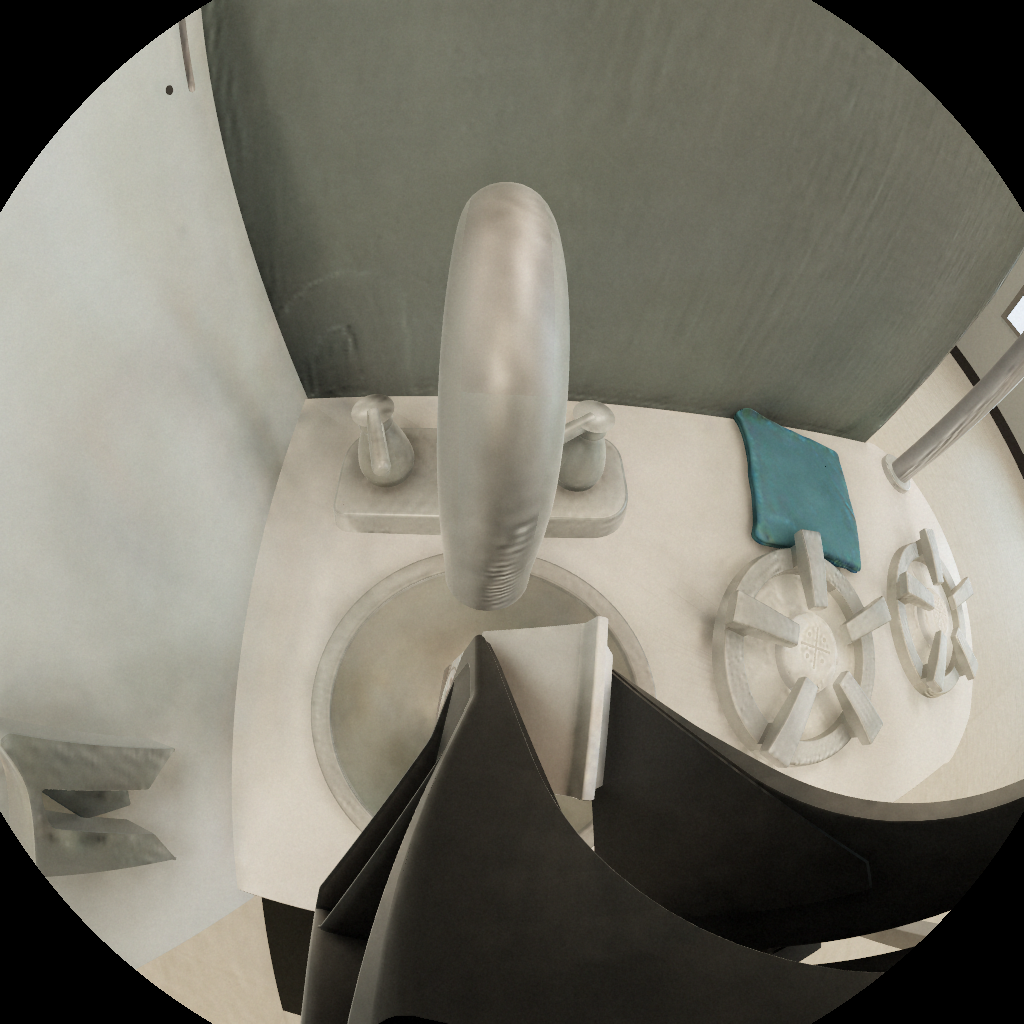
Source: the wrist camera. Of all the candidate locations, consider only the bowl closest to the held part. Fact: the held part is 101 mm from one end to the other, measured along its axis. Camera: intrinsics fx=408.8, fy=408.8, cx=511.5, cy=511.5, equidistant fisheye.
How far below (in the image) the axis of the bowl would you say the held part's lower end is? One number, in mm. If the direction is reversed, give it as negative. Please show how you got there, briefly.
Leading end at (481, 718), bowl at (485, 716)
Gap along the axis ≈ 6.7 mm
Pushed straight in, it lands at (481, 717)
Its miss has a component of 1.4 px down in the image
Scale that way ≈ 2.23 px/mm
Offset = 1.4 / 2.23 = 0.6 mm
Final answer: 0.6
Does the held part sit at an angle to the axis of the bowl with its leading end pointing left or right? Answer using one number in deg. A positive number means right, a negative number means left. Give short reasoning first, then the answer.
Leading end at (481, 718)
50 mm back along its center line: (518, 715)
If it were straight, that would be at (483, 720)
The difference has a component of 34.7 px right
At about 3.34 px/mm, that's 34.7 / 3.34 = 10.4 mm
Its tail end leans asin(10.4 / 50) = 12° that way, so its leading end points left
Final answer: -12
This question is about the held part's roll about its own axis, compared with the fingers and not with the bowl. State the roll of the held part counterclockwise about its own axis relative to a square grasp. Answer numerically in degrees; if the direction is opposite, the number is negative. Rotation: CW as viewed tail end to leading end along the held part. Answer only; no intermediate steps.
3
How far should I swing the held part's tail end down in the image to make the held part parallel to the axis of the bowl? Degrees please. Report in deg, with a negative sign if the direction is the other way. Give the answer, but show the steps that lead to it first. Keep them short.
Leading end at (481, 718)
50 mm back along its center line: (518, 715)
If it were straight, that would be at (483, 720)
The difference has a component of 5.3 px up in the image
At about 3.21 px/mm, that's 5.3 / 3.21 = 1.7 mm
Its tail end leans asin(1.7 / 50) = 2° that way, so its leading end points down in the image
Final answer: 2
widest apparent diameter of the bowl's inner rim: 309 px
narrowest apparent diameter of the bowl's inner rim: 295 px
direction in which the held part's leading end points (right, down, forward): [-0.29, 0.48, 0.83]
